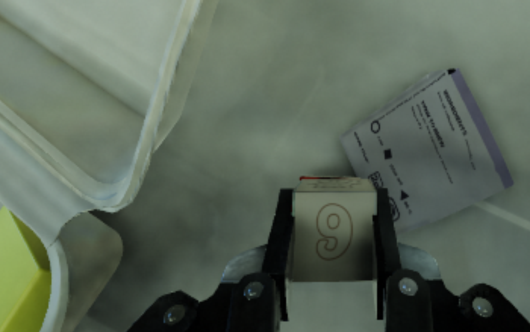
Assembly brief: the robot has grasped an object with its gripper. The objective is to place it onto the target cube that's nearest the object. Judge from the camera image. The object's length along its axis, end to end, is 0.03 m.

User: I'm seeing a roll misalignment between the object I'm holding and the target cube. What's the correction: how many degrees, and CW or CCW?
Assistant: 2° CW
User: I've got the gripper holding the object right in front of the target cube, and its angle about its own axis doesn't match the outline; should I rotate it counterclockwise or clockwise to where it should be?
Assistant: Rotate it 2° clockwise.
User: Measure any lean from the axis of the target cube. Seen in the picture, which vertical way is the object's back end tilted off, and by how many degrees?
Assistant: Down, 6°
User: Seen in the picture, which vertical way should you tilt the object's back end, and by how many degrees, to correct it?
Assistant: Up, 6°
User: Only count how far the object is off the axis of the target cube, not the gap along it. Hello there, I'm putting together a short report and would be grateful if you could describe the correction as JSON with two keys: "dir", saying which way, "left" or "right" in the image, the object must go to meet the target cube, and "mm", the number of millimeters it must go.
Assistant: {"dir": "left", "mm": 2.9}
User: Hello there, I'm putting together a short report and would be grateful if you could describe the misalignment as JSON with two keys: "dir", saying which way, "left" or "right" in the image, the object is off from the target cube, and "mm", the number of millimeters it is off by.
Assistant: {"dir": "right", "mm": 2.9}
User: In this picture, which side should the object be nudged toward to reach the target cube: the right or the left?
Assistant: It should be nudged toward the left.
